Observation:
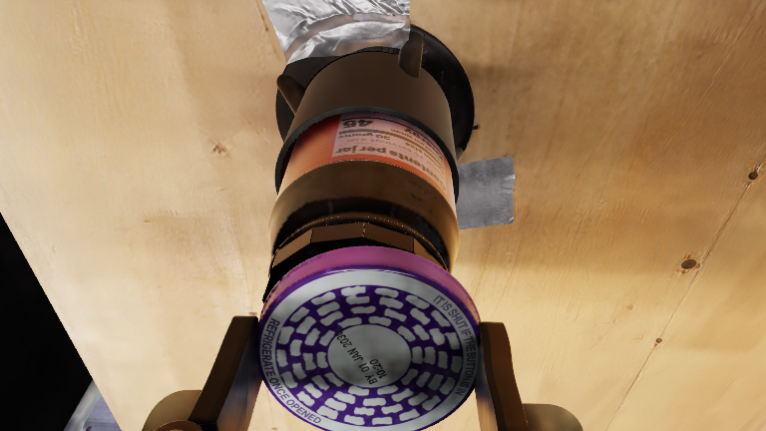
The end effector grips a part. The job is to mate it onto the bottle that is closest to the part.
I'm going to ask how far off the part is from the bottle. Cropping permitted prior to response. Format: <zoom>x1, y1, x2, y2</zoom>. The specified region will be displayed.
<zoom>180, 71, 540, 431</zoom>
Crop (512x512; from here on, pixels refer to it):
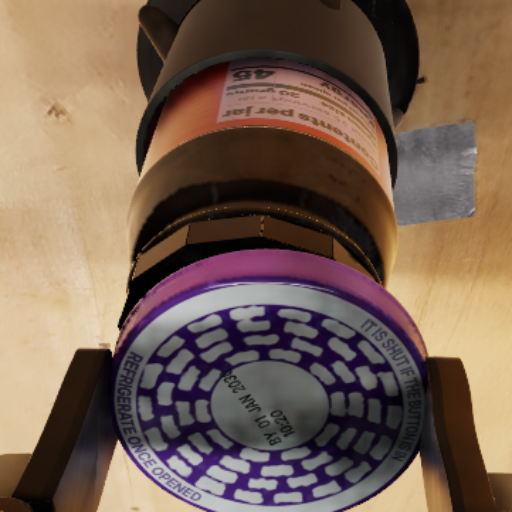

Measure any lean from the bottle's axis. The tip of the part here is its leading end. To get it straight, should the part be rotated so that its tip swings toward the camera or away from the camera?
Toward the camera

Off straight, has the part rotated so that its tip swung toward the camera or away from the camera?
Away from the camera

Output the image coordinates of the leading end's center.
[271, 383]

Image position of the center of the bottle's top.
[251, 337]

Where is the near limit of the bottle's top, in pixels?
[257, 236]

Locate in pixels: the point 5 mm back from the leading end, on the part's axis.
[270, 400]

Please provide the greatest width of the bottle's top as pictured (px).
264 px

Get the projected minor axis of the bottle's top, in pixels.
180 px

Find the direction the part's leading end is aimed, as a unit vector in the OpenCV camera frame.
[0.02, -0.45, 0.89]

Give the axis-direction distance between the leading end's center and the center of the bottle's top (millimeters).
12.8 mm

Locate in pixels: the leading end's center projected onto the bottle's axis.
[246, 383]

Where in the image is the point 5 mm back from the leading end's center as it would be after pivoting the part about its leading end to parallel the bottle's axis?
[270, 403]

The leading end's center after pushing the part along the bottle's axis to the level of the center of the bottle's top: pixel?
[274, 338]
